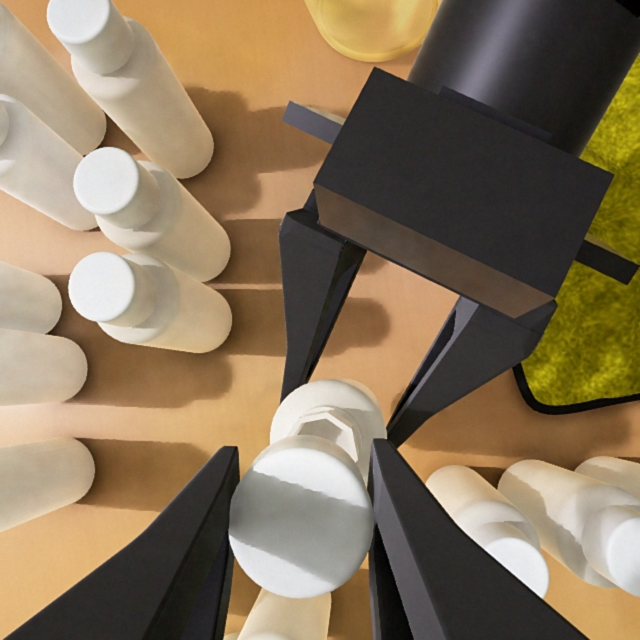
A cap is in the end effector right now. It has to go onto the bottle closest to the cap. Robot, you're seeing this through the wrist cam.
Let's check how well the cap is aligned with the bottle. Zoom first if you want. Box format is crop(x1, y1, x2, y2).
crop(190, 360, 420, 590)
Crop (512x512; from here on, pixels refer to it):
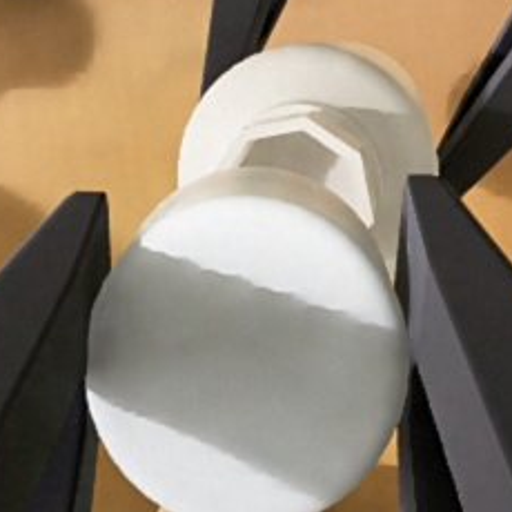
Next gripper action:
Swing the cap's rear end 4.5° left, pivoting on its leading end. Shift the cap 5.2 mm up in the image. Then slide it straight on.
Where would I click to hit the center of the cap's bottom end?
(253,305)
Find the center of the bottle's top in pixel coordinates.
(289,202)
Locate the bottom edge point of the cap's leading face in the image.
(253,447)
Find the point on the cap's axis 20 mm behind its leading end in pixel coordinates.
(247,355)
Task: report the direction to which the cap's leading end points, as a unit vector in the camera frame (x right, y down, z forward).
[0.00, 0.10, 1.00]
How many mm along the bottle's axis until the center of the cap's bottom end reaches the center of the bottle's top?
Hard to tell when looking along the axis: about 29 to 46 mm. A side view would settle it.
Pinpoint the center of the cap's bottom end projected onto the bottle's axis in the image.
(260,247)
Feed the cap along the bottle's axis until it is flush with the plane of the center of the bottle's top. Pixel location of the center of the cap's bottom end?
(283,247)
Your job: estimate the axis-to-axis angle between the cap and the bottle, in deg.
4.6°
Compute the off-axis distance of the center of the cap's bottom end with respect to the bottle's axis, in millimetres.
5.2 mm
